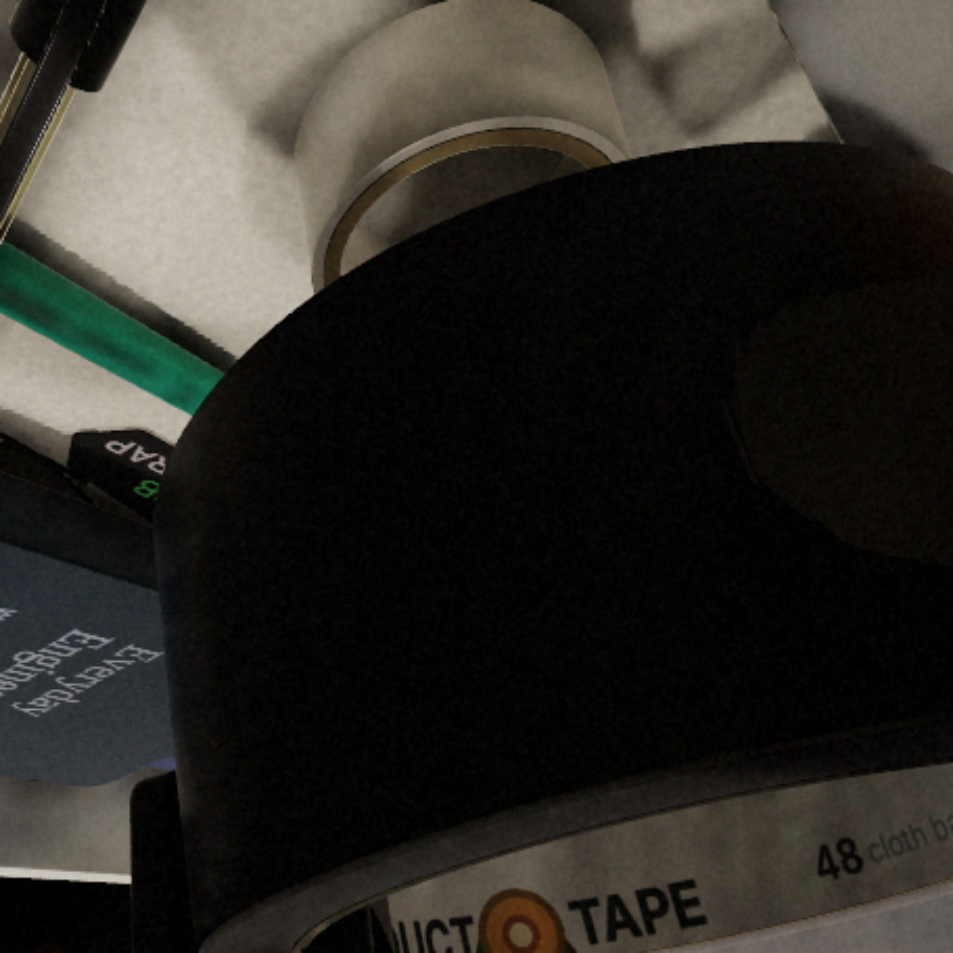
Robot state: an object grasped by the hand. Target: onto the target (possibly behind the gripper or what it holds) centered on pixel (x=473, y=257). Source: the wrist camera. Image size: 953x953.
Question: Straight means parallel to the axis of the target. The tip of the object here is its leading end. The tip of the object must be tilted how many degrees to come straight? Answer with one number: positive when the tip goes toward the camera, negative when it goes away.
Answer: +3°
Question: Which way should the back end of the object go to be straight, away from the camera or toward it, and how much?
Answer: Away from the camera, 3 degrees.
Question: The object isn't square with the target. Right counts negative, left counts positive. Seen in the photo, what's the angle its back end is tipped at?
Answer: -3°
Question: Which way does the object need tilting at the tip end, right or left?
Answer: Right
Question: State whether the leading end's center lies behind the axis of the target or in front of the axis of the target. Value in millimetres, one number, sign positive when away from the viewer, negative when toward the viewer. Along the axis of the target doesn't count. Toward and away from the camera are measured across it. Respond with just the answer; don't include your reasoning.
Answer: -12.8
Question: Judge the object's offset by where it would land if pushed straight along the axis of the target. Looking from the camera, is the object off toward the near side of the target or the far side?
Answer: Near side
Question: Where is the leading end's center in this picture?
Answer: (561, 491)
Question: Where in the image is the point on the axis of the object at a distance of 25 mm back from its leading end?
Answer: (619, 681)
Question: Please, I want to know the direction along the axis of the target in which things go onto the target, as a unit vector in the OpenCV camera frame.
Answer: [-0.11, -0.93, 0.35]
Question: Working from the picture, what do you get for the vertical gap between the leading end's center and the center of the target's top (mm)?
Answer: 47.4 mm
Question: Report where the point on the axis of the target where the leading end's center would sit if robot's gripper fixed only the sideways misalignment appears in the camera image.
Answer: (537, 543)
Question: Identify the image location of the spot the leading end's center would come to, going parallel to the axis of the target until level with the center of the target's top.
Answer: (489, 186)
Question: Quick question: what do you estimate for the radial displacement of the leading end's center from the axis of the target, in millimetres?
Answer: 13.5 mm
